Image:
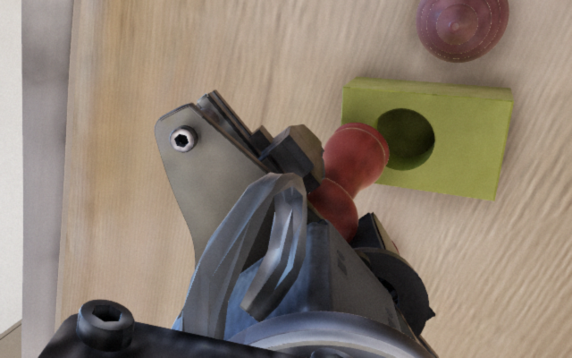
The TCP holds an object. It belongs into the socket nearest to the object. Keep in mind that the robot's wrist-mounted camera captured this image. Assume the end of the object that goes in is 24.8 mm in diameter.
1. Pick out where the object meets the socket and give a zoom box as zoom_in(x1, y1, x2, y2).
zoom_in(230, 80, 430, 280)
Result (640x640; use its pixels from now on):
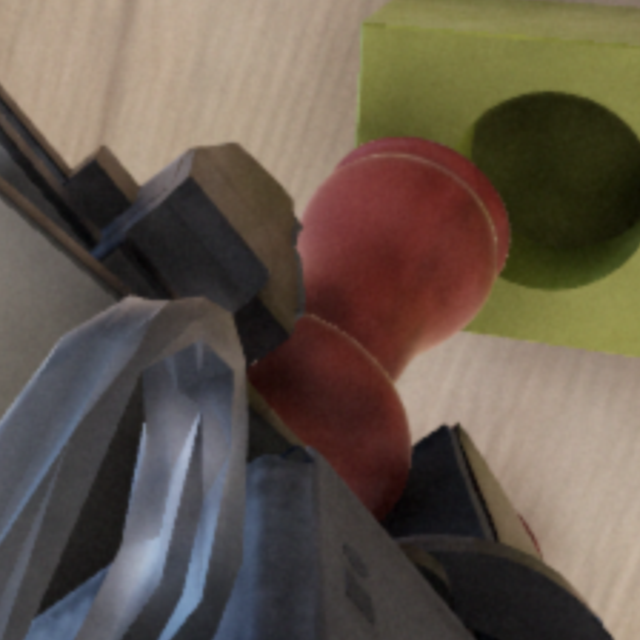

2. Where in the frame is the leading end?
[415, 221]

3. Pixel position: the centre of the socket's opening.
[548, 193]

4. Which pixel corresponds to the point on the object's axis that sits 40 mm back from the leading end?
[298, 397]

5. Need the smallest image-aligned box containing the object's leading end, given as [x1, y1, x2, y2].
[325, 133, 511, 304]

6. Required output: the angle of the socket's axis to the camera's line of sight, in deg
18 degrees

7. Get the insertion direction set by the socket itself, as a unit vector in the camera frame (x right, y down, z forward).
[0.36, -0.35, 0.87]

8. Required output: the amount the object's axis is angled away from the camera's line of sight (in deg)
34 degrees

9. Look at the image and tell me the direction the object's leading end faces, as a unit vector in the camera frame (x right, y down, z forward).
[0.43, -0.52, 0.74]

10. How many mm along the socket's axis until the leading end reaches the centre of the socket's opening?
9.9 mm

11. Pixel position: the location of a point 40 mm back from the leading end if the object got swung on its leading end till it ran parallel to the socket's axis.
[330, 337]

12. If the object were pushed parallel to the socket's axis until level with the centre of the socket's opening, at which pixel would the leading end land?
[432, 199]

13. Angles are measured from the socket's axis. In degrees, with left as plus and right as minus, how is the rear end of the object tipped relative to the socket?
+5°

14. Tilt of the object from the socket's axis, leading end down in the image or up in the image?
Up

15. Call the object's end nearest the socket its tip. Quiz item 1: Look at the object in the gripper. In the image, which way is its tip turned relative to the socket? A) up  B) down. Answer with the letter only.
A

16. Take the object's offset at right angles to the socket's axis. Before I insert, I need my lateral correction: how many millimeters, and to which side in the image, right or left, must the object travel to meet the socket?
14.9 mm, right

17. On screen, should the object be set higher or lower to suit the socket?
higher

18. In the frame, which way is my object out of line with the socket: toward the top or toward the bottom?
bottom

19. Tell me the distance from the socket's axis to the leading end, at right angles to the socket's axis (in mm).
15.1 mm
